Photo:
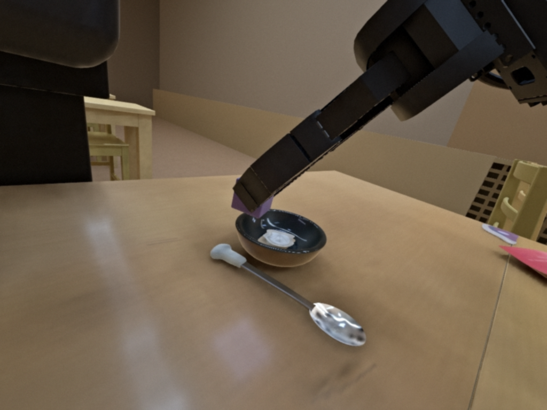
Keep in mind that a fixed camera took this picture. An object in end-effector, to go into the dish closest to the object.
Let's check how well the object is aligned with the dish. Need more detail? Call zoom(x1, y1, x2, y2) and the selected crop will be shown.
zoom(100, 110, 370, 380)
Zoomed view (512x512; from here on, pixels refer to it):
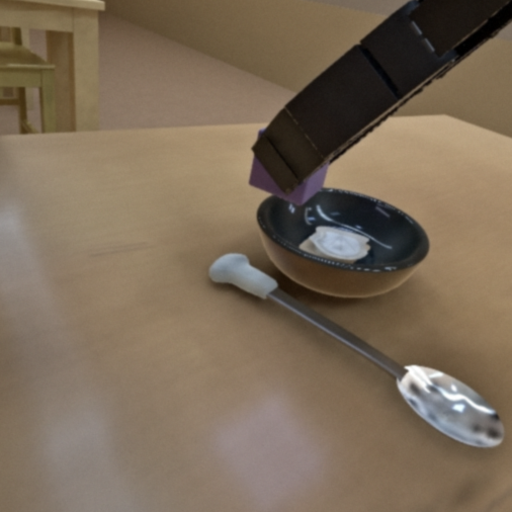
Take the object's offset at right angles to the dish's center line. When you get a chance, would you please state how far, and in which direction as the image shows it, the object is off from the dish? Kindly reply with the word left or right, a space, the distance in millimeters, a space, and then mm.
left 32.9 mm
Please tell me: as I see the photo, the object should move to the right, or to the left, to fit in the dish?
To the right
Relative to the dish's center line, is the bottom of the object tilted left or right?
left
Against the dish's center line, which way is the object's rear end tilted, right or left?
right
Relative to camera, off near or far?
Near
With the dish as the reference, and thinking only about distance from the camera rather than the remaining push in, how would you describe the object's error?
Closer to the camera than the target
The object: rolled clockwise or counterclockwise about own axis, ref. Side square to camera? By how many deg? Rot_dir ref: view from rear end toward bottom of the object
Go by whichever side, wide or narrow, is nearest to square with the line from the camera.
21° clockwise
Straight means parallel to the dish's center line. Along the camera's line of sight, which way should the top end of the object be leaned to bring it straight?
Away from the camera
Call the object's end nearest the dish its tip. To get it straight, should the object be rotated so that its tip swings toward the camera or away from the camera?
Toward the camera
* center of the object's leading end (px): [286, 186]
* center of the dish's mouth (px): [343, 221]
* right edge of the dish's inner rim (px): [419, 235]
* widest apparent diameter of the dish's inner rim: 156 px
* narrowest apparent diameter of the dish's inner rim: 69 px
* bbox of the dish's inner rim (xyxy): [266, 189, 419, 264]
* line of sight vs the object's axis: 65°
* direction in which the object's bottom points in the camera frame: [-0.24, 0.89, 0.39]
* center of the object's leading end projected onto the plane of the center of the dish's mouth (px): [281, 221]
